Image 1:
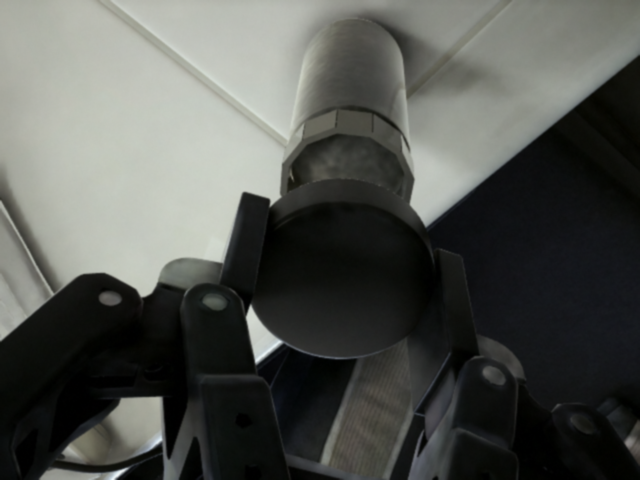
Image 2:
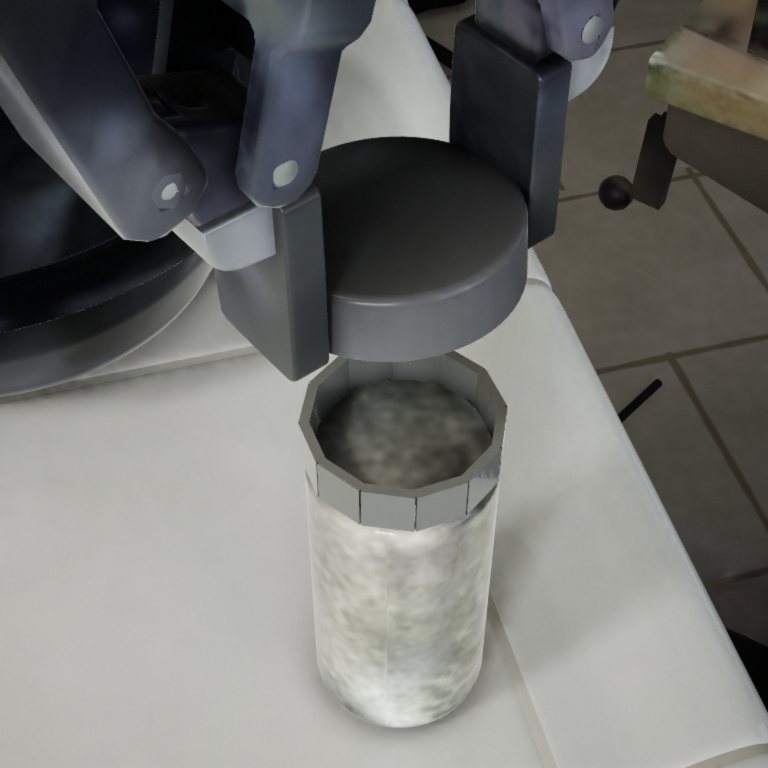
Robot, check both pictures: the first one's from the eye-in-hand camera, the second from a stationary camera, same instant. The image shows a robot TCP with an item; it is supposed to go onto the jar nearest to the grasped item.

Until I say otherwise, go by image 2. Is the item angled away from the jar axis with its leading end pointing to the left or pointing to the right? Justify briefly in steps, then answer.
Leading end at (394, 272)
10 mm back along its center line: (390, 226)
If it were straight, that would be at (394, 228)
The difference has a component of 3.3 px to the left
At about 6.02 px/mm, that's 3.3 / 6.02 = 0.5 mm
Its back end leans asin(0.5 / 10) = 3° that way, so its leading end points to the right
Answer: Right
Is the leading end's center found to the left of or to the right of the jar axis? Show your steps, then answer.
Leading end at (394, 272), jar at (403, 413)
Gap along the axis ≈ 36.0 mm
Pushed straight on, it lands at (393, 411)
Its miss has a component of 10.1 px to the left
Scale that way ≈ 5.28 px/mm
Offset = 10.1 / 5.28 = 1.9 mm
Answer: Left
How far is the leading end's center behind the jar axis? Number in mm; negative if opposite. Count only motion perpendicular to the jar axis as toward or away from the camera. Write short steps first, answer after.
Image 2: leading end at (394, 272), jar at (403, 413)
Image 1: leading end at (340, 257), jar at (346, 187)
Let g be the gap along the axis, d the offset away from image 2's camera, and s the offset to the right in image 2
s ≈ -1.9 mm
In image 2 it looks 24.1 mm out along the axis: 0.66 g + 0.75 d = 24.1
In image 1 it looks 17.7 mm out along the axis: 0.54 g - 0.47 d + 0.7 s = 17.7
Solving: g = 35.8 mm, d = 0.6 mm
Answer: 0.6
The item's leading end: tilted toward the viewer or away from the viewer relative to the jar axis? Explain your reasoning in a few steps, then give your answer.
If it were straight, the item would be seen about 47° from end-on
It's seen about 51° from end-on
Its back end leans 51 - 47 = 4° away from the viewer, so its leading end points toward the viewer
Answer: Toward
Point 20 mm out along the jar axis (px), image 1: (344, 227)
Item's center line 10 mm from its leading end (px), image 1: (340, 280)
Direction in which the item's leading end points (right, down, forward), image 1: [0.03, -0.53, 0.85]
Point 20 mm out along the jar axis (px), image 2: (404, 340)
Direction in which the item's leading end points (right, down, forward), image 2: [0.06, 0.72, 0.69]
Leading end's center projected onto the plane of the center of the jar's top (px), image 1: (344, 181)
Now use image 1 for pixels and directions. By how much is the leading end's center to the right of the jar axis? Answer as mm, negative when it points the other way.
-0.5
